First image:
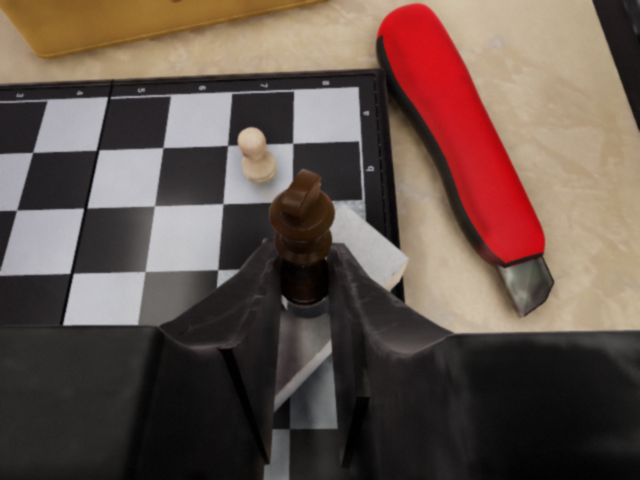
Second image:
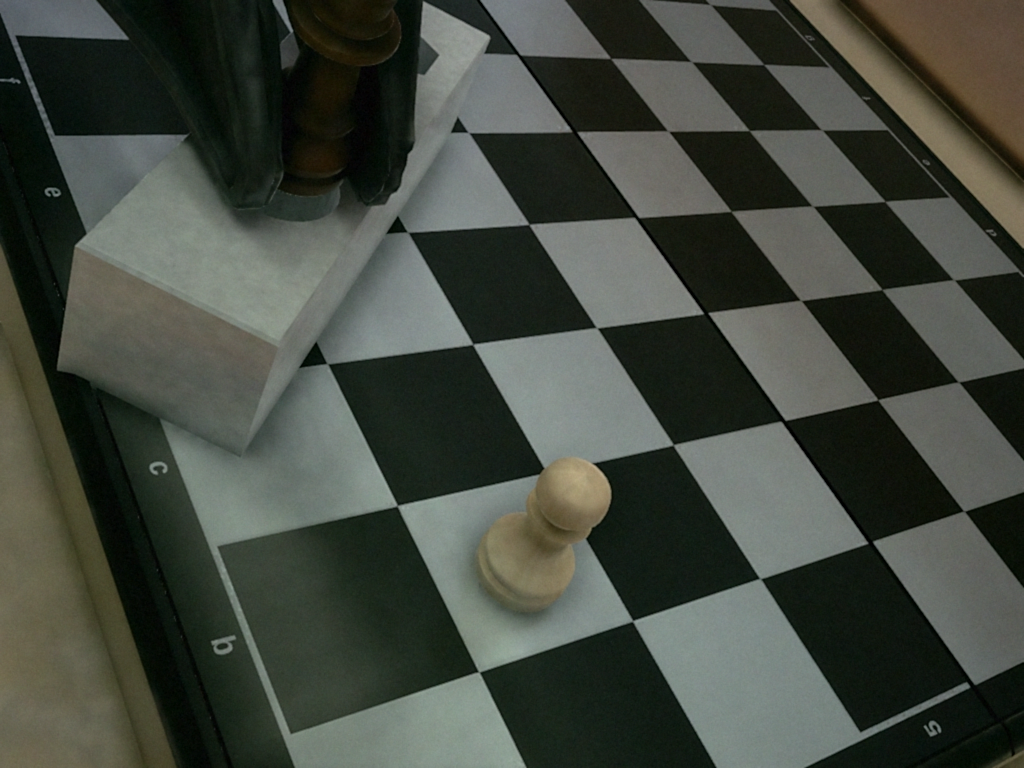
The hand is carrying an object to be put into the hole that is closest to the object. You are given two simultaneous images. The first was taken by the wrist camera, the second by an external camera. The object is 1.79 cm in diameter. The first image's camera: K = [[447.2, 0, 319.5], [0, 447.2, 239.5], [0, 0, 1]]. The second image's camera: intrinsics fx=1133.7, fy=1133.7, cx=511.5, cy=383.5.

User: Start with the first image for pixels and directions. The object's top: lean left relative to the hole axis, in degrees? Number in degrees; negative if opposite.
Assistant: -5
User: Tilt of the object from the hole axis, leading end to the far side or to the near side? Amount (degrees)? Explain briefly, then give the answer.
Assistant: Leading end at (305, 285)
50 mm back along its center line: (301, 198)
If it were straight, that would be at (290, 225)
The difference has a component of 24.8 px to the far side
At about 3.71 px/mm, that's 24.8 / 3.71 = 6.7 mm
Its top leans asin(6.7 / 50) = 8° that way, so its leading end points to the near side
Answer: Near side, 8°
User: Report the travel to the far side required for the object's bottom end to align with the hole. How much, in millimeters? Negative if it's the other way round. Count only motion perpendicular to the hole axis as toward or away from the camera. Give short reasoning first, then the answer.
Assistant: The first image: leading end at (305, 285), hole at (308, 291)
The second image: leading end at (295, 158), hole at (282, 181)
Let g be the gap along the axis, d the offset away from the first image's camera, and s the offset to the right in the first image
s ≈ -0.5 mm
In the first image it looks 2.2 mm out along the axis: 0.28 g + 0.96 d + 0.01 s = 2.2
In the second image it looks 4.2 mm out along the axis: 0.79 g - 0.44 d - 0.43 s = 4.2
Solving: g = 5.4 mm, d = 0.7 mm
Answer: -0.7
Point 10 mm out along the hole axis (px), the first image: (306, 282)
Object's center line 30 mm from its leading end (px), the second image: (345, 20)
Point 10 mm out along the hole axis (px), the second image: (296, 134)
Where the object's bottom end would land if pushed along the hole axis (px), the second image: (287, 183)
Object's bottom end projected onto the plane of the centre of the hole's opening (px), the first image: (306, 289)
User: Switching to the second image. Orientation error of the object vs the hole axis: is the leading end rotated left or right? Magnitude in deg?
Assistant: Left, 2°
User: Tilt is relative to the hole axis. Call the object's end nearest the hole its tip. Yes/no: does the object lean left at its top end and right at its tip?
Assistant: no
